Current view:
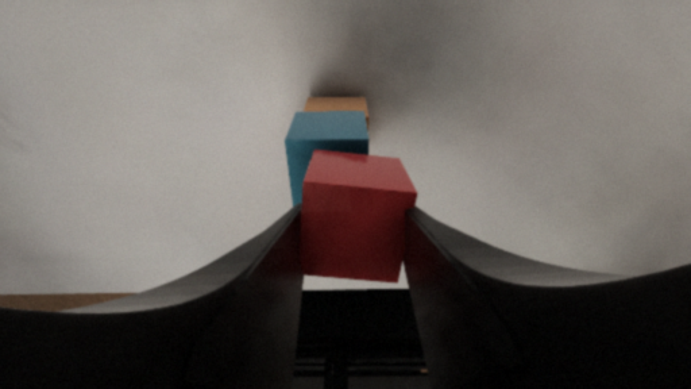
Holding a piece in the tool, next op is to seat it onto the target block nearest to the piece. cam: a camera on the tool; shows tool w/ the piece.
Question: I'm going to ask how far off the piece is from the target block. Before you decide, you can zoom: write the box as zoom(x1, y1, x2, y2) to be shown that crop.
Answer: zoom(220, 90, 480, 350)
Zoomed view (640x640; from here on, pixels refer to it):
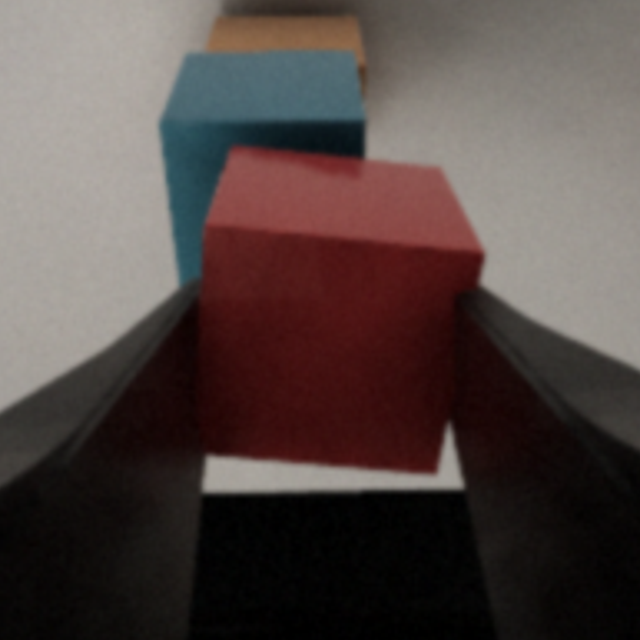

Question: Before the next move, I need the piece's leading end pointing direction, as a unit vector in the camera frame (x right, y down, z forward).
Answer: [0.00, -0.41, 0.91]

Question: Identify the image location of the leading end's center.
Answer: (325, 252)

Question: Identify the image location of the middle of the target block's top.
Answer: (266, 211)

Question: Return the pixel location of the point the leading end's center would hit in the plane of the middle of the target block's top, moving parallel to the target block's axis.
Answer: (324, 227)

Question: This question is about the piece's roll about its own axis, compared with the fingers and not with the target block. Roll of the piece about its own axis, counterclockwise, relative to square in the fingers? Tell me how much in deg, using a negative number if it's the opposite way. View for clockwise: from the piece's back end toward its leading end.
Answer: -10

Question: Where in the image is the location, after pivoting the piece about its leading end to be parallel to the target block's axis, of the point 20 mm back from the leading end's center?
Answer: (327, 315)

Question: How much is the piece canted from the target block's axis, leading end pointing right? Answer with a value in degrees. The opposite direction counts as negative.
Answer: 1

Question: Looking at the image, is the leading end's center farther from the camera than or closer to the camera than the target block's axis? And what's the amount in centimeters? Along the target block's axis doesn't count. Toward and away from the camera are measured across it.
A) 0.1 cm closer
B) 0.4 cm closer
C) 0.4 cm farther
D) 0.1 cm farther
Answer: C

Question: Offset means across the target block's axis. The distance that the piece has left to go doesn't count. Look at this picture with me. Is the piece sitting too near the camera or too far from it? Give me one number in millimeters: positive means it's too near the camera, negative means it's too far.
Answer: -4 mm

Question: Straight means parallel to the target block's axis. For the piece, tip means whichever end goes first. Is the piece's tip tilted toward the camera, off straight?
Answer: No.

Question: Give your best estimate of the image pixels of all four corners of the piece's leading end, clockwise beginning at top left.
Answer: (231, 144), (441, 166), (408, 348), (219, 330)

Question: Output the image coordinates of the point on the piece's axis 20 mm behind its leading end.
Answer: (327, 299)

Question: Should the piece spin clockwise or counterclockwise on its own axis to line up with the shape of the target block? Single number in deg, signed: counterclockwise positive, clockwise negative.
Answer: 6

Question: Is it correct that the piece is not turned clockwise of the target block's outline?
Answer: No
